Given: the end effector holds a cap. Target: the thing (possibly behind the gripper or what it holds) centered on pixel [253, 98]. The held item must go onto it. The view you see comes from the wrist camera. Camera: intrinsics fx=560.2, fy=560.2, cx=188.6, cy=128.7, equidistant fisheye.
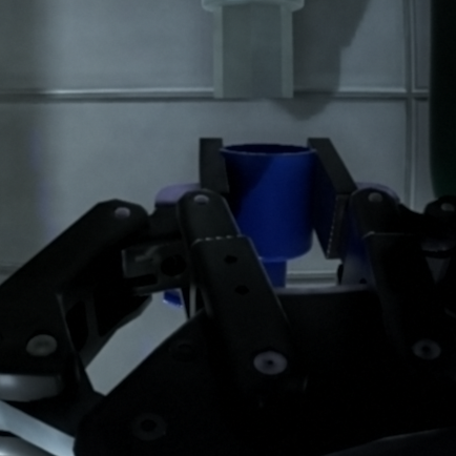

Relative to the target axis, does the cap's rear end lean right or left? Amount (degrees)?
1 degree left

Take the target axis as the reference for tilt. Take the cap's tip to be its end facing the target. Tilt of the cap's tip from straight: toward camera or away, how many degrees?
Toward, 2°

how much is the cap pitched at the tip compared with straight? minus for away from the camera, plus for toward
+2°
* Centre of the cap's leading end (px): [267, 148]
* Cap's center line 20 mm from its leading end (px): [266, 213]
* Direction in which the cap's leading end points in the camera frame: [0.00, -1.00, -0.08]
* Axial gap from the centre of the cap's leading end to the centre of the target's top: 15 mm
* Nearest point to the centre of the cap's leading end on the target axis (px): [253, 145]
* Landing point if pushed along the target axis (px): [267, 97]
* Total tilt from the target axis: 2 degrees
